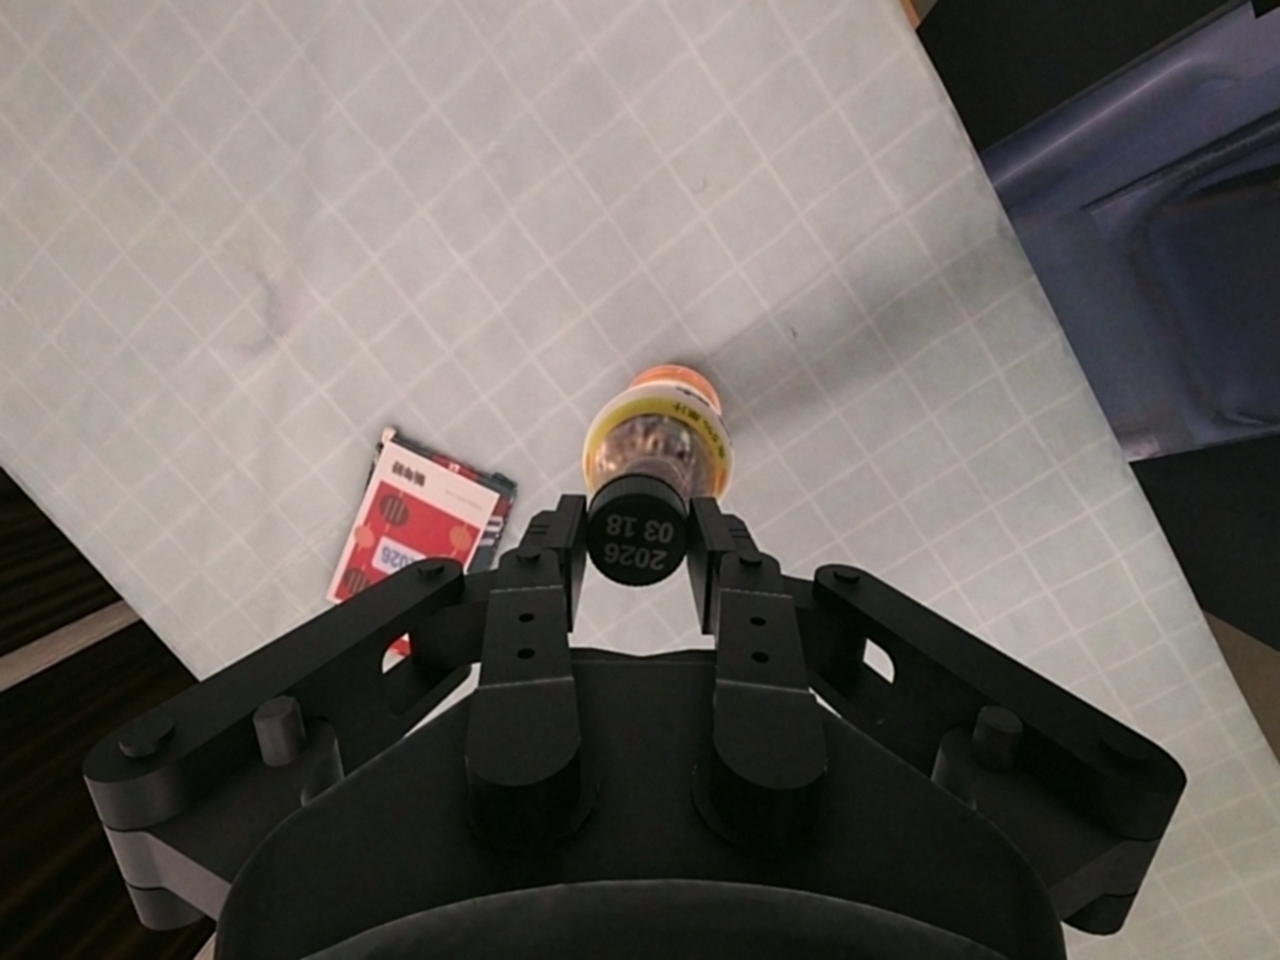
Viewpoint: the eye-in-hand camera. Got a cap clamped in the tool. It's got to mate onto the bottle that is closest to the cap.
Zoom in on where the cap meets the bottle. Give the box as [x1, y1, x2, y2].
[560, 440, 730, 610]
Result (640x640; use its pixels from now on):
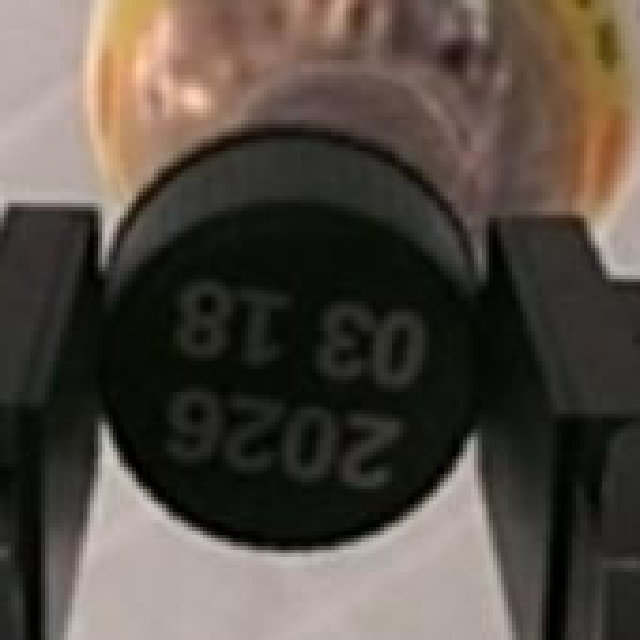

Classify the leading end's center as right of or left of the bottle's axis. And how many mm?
Left, 1.4 mm

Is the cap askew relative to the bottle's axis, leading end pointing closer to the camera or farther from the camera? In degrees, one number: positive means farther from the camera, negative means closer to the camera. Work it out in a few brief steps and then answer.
Leading end at (291, 298)
10 mm back along its center line: (291, 349)
If it were straight, that would be at (278, 341)
The difference has a component of 4.7 px farther from the camera
At about 12.29 px/mm, that's 4.7 / 12.29 = 0.4 mm
Its tail end leans asin(0.4 / 10) = 2° that way, so its leading end points closer to the camera
=> -2

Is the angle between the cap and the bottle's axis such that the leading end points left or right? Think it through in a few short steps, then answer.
Leading end at (291, 298)
10 mm back along its center line: (291, 349)
If it were straight, that would be at (278, 341)
The difference has a component of 14.6 px right
At about 13.16 px/mm, that's 14.6 / 13.16 = 1.1 mm
Its tail end leans asin(1.1 / 10) = 6° that way, so its leading end points left
=> Left

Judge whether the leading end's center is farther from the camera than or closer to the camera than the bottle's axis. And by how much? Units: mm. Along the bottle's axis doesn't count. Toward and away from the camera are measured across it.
Closer, 1.8 mm
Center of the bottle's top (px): (324, 239)
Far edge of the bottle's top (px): (290, 364)
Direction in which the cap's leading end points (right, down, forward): [-0.01, -0.33, 0.94]
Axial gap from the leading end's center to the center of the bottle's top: 21.9 mm
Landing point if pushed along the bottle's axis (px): (314, 217)
